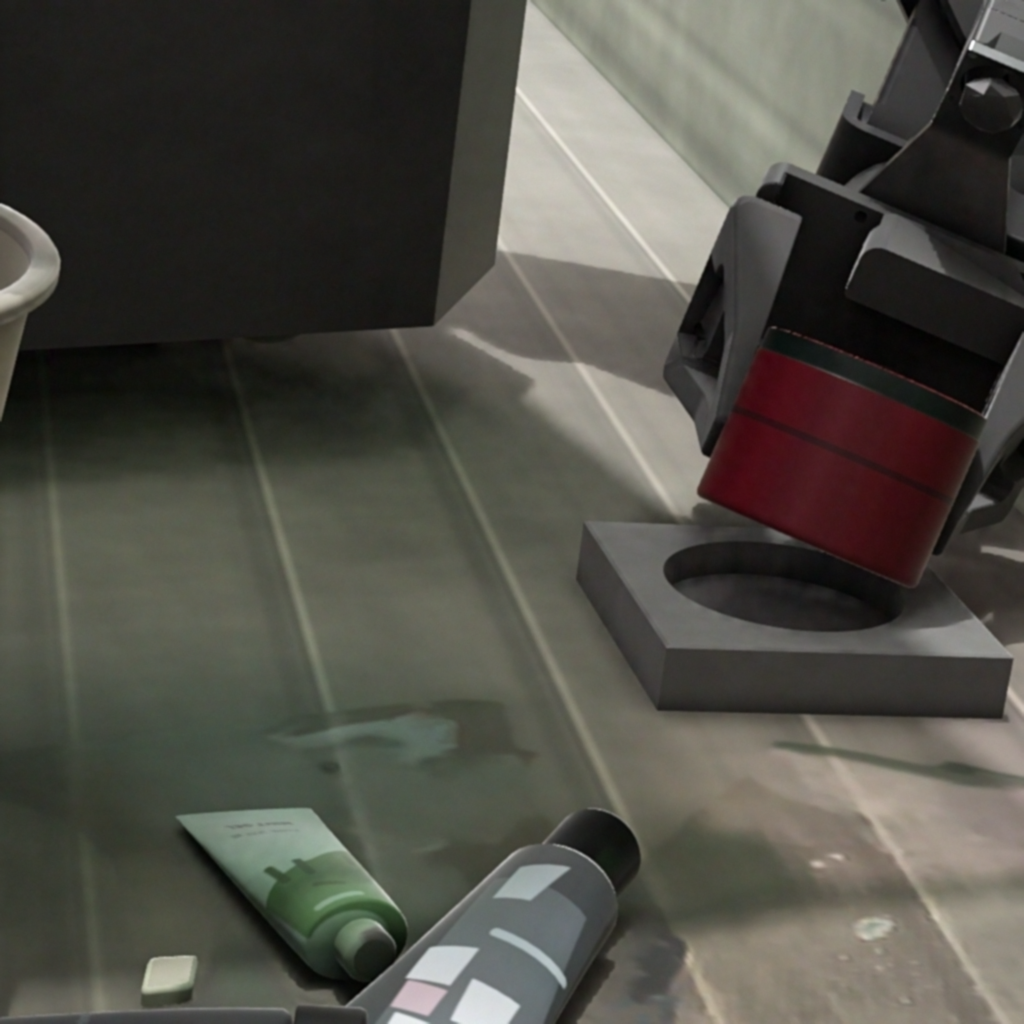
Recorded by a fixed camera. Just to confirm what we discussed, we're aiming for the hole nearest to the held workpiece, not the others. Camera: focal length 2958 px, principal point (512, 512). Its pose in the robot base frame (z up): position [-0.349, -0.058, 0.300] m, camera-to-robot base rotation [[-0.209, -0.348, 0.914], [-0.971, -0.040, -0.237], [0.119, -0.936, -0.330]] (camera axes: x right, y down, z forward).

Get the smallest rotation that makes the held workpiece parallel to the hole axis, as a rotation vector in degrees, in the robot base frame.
[-20, -12, 0]
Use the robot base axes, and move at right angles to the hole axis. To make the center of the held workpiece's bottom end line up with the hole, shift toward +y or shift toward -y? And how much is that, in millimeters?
+y, 3 mm
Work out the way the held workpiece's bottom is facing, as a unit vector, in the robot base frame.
[-0.20, 0.34, -0.92]
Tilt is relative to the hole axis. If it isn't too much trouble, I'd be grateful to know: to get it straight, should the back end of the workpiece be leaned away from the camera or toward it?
Toward
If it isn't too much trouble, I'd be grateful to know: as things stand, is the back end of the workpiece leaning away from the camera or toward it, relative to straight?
Away
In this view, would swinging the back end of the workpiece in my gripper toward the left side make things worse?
No
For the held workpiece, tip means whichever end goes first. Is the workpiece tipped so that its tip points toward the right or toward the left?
Its tip points toward the left.
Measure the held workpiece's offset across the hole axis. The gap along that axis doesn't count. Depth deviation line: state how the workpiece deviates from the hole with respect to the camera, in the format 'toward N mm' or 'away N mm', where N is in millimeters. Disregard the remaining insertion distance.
toward 1 mm
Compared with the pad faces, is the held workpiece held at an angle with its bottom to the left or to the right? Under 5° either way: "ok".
ok
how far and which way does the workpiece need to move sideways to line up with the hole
4 mm left
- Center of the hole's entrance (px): (783, 584)
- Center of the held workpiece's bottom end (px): (804, 542)
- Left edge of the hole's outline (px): (663, 565)
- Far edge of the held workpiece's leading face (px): (795, 537)
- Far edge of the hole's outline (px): (790, 545)
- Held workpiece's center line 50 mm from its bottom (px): (876, 375)
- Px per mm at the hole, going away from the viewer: 1.2
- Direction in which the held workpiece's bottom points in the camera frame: [-0.40, 0.92, 0.04]
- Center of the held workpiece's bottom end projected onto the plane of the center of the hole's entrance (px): (796, 588)
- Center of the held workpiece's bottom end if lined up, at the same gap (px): (791, 538)
